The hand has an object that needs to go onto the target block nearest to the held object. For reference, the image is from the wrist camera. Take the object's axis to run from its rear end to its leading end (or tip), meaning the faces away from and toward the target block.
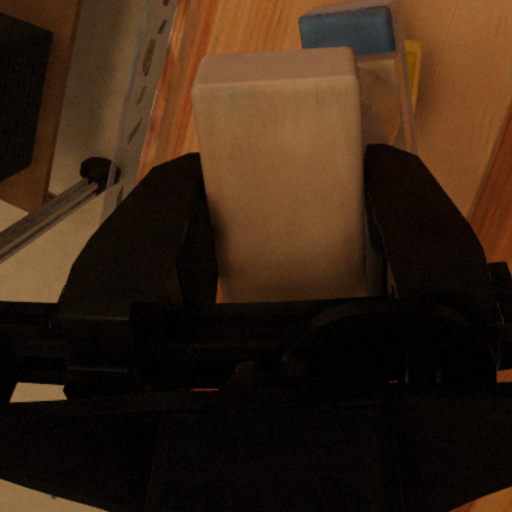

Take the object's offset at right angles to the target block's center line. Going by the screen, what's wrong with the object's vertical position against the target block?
It's high
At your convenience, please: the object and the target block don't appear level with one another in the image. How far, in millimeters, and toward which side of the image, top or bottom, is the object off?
Toward the top, 2.7 mm
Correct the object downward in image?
Yes
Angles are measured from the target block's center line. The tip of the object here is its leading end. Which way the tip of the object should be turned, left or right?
It should be turned to the right.
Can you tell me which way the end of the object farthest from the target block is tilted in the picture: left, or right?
Right
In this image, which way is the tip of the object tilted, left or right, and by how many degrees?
Left, 14 degrees
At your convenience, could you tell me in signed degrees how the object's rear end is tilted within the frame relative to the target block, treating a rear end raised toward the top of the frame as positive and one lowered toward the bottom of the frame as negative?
-13°
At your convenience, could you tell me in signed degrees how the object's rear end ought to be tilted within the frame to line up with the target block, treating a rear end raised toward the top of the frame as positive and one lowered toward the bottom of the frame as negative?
+13°
